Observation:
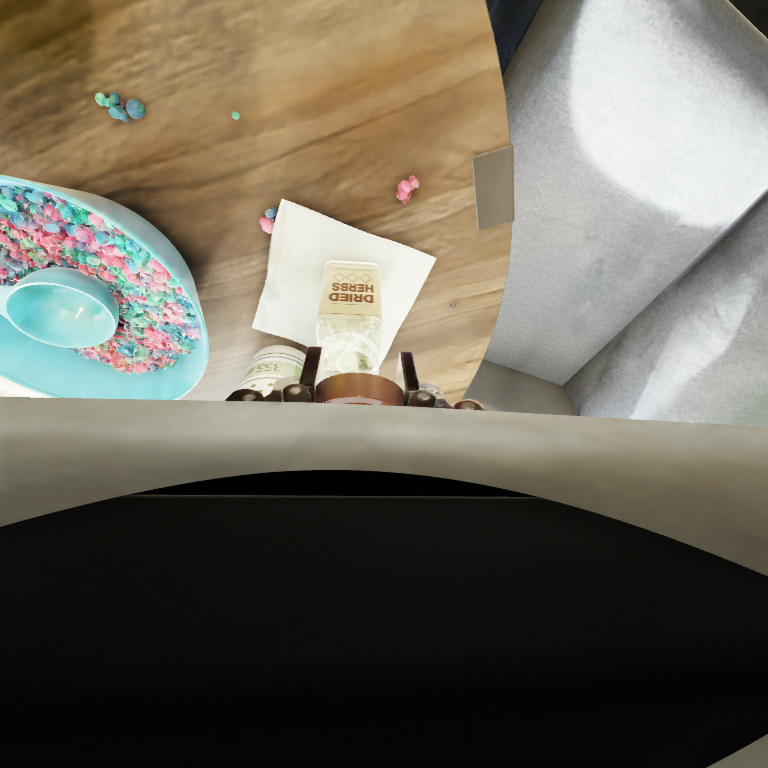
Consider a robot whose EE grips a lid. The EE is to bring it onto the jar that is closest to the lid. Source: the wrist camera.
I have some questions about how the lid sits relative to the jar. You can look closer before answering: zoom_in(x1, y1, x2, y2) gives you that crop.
zoom_in(200, 230, 440, 470)
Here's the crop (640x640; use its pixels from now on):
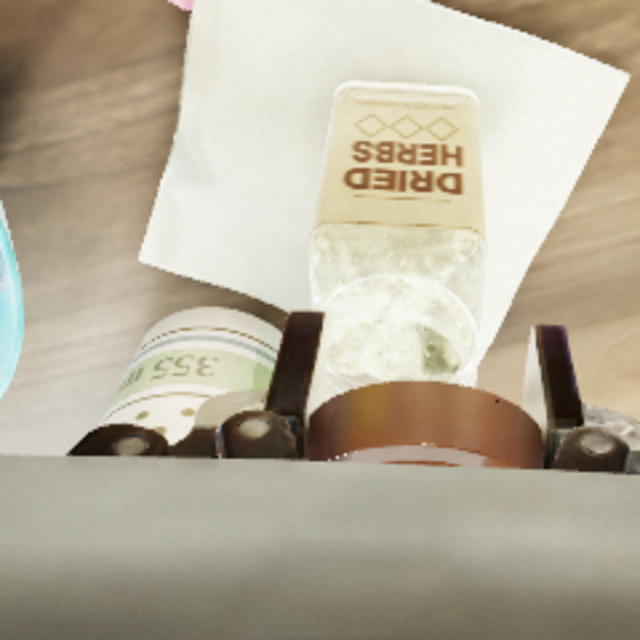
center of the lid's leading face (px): (424, 443)
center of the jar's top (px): (393, 373)
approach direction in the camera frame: [-0.03, -0.69, 0.72]
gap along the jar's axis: 40.7 mm
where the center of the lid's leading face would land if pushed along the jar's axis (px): (426, 308)
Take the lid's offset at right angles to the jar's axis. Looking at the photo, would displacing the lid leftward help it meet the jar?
Yes
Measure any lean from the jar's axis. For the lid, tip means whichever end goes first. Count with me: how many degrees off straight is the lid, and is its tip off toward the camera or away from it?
15 degrees, toward the camera.
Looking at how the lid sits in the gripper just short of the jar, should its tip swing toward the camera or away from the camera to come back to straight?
Its tip should swing 15° away from the camera.
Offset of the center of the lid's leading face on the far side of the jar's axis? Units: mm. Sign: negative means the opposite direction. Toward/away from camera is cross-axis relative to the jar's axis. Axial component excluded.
-19.2
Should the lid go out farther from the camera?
Yes
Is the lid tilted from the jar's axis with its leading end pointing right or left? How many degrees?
right, 1°
